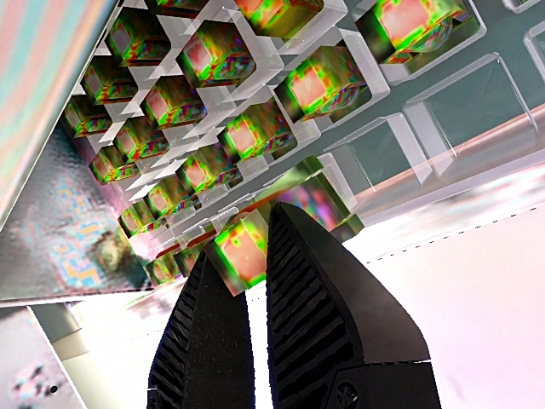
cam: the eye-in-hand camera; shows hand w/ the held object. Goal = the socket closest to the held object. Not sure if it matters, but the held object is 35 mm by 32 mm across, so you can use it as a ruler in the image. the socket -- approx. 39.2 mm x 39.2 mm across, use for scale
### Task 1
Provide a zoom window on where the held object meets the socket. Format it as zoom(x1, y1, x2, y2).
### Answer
zoom(120, 0, 460, 340)
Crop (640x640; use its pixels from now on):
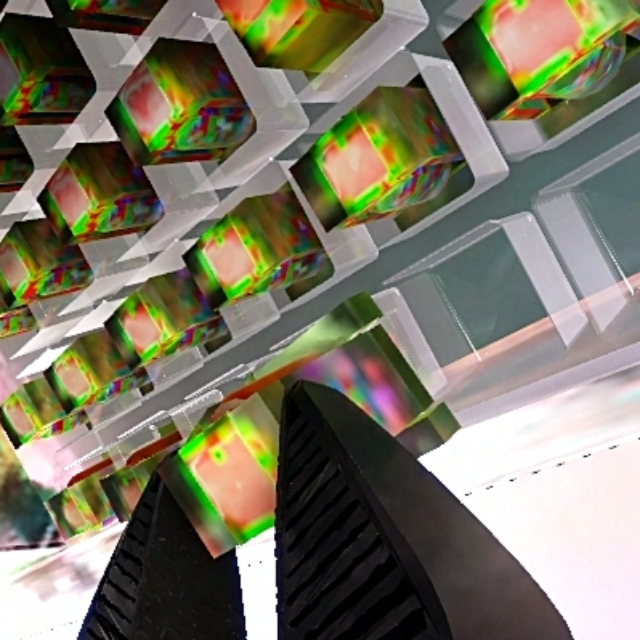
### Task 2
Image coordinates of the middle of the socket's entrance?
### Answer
[465, 320]
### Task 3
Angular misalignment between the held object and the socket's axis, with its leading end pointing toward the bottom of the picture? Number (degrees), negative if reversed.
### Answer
0
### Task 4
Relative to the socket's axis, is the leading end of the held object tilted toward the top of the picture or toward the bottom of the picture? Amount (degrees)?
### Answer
0°
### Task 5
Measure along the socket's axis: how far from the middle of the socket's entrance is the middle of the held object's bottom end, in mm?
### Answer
41 mm
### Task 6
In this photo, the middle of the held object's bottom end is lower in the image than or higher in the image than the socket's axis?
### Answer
Lower
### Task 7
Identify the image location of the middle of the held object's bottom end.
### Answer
[371, 386]
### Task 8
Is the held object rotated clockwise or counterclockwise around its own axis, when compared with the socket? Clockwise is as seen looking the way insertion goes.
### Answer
Counterclockwise
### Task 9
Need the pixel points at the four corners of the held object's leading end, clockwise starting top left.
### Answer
[298, 358], [372, 300], [453, 417], [370, 464]
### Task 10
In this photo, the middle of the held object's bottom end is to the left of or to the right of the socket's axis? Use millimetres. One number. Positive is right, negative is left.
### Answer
-7
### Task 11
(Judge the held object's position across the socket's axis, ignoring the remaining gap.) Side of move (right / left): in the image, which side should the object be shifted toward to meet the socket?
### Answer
Right
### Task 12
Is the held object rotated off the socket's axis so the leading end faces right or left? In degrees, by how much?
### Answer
Left, 1°
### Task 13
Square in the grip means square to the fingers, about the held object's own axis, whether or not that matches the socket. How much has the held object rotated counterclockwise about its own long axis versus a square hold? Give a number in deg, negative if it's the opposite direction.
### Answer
6
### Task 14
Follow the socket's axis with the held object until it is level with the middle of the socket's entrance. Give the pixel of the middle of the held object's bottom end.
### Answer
[439, 339]
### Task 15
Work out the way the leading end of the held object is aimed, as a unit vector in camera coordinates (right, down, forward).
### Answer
[0.55, -0.31, 0.77]
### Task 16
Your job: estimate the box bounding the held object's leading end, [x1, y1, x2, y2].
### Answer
[298, 300, 453, 464]
